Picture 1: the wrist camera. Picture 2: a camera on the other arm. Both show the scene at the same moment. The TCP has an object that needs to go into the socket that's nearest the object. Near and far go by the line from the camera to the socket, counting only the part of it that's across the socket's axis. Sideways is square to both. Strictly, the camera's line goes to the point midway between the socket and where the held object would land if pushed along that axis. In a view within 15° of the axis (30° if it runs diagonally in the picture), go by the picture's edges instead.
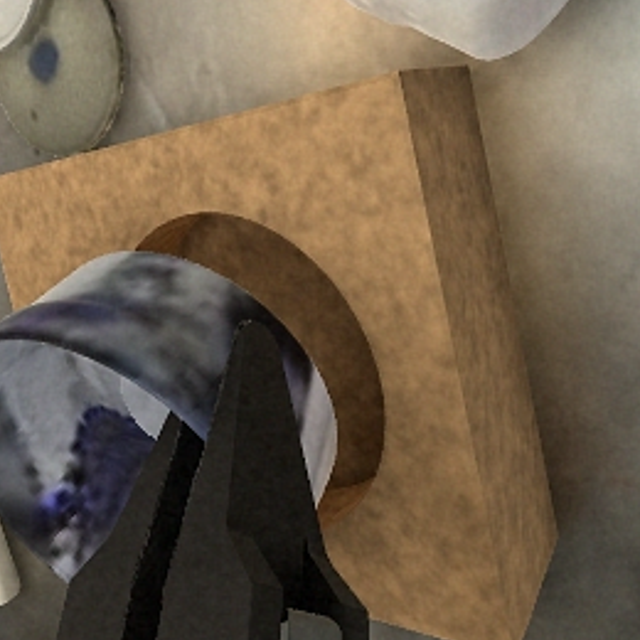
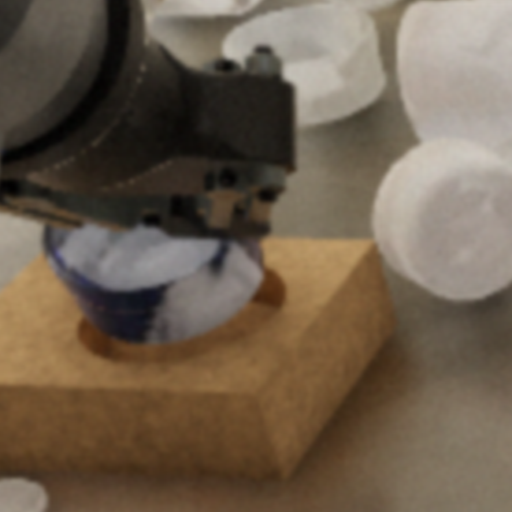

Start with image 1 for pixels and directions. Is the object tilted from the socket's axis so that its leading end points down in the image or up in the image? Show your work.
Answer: Leading end at x=190, y=382
20 mm back along its center line: x=128, y=463
If it were straight, that would be at x=110, y=433
The difference has a component of 35.7 px down in the image
At about 6.32 px/mm, that's 35.7 / 6.32 = 5.6 mm
Its tail end leans asin(5.6 / 20) = 16° that way, so its leading end points up in the image
=> up

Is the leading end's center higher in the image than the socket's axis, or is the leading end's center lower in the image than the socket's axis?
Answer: higher
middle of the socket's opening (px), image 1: x=230, y=375
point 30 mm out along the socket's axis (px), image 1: x=116, y=451
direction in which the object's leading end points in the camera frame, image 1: [0.43, -0.43, 0.79]
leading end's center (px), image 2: x=173, y=281
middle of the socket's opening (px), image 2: x=183, y=309
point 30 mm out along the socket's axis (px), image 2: x=155, y=228
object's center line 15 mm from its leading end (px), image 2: x=158, y=248
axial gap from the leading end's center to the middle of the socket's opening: 9.2 mm
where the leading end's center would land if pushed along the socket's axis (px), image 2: x=182, y=305
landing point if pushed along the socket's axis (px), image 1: x=221, y=363

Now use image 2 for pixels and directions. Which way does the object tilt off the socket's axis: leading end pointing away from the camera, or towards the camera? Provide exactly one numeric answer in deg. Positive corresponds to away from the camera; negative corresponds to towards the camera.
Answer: +16

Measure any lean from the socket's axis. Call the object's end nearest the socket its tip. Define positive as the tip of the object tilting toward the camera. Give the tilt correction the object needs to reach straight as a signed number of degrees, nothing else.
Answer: 16
